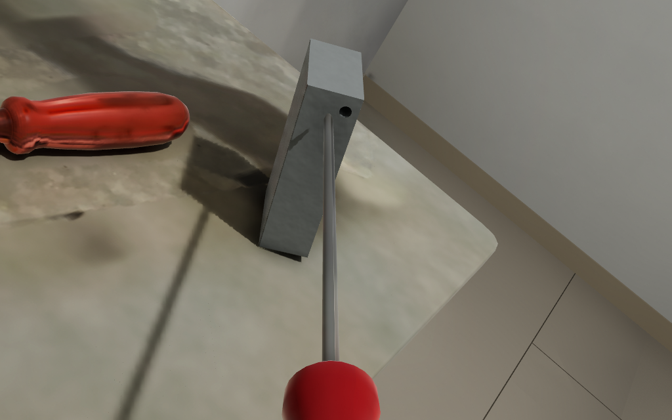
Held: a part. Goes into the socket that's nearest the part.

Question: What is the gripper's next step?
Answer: Swing the part's back end 7 deg to the far side, pivoting on its leading end. Move the part 7.3 mm right. Then slide it straight in.
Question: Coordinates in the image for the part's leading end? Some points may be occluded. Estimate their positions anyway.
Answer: [328, 114]
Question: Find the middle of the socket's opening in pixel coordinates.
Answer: [345, 112]
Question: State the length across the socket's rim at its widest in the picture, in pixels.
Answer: 13
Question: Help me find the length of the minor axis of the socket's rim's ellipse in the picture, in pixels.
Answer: 11
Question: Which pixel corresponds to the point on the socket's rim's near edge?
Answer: [345, 106]
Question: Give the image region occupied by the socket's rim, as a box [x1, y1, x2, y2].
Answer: [339, 106, 351, 117]
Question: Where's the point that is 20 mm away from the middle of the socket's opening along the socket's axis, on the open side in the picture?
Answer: [345, 135]
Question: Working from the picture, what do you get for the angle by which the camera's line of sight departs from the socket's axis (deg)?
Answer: 29
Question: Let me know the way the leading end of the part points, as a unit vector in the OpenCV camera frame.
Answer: [-0.01, -0.49, 0.87]
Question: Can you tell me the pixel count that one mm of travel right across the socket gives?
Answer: 2.3
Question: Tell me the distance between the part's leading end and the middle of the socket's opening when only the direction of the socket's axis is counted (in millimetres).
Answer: 3.1
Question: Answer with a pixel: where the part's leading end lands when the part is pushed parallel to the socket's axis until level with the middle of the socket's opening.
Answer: [328, 111]
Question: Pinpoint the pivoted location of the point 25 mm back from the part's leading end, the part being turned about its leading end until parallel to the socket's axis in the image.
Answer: [327, 145]
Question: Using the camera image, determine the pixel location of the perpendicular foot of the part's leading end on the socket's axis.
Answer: [345, 115]
